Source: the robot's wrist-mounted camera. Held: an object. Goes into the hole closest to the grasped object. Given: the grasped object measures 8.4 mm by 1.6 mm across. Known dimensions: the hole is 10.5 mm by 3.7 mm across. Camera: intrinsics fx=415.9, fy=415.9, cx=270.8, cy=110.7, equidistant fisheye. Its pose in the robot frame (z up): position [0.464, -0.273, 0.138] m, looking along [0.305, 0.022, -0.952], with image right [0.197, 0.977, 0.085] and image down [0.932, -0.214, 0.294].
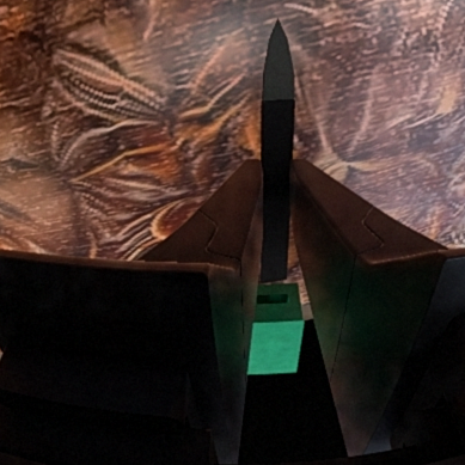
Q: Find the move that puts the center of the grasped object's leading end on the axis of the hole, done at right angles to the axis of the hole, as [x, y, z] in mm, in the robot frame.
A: [0.4, -0.6, 2.5]

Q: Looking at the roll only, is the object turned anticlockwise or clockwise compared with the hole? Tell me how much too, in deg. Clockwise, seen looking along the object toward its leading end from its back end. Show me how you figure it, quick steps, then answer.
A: Across its leading end, its midline runs from (260, 282) to (286, 278)
Matched to the hole, that would run from (260, 281) to (287, 280)
So it's rolled about 9° anticlockwise
Final answer: 9° anticlockwise

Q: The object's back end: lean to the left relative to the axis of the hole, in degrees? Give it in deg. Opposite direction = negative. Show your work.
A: Leading end at (273, 280)
50 mm back along its center line: (277, 136)
If it were straight, that would be at (278, 151)
The difference has a component of 1.1 px to the left
At about 4.08 px/mm, that's 1.1 / 4.08 = 0.3 mm
Its back end leans asin(0.3 / 50) = 0° that way
Final answer: 0

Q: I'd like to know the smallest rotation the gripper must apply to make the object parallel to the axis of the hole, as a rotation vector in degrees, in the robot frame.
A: [2, 8, 1]

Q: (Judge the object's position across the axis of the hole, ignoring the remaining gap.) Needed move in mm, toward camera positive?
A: 2.6 mm

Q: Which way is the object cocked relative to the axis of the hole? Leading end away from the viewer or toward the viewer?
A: toward

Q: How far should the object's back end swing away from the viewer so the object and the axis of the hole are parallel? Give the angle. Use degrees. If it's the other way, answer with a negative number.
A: -8

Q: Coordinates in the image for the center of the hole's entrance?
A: (272, 299)

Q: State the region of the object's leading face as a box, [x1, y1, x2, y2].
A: [260, 277, 286, 283]

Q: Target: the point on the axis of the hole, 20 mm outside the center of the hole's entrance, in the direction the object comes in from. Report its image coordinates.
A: (273, 260)

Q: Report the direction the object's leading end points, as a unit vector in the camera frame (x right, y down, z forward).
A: [-0.02, 0.93, 0.36]

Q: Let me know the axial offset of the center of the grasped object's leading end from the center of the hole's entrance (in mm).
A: 6.7

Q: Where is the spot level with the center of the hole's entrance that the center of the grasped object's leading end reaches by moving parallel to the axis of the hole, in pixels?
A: (273, 292)

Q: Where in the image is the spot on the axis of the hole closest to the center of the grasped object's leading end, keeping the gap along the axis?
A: (272, 287)
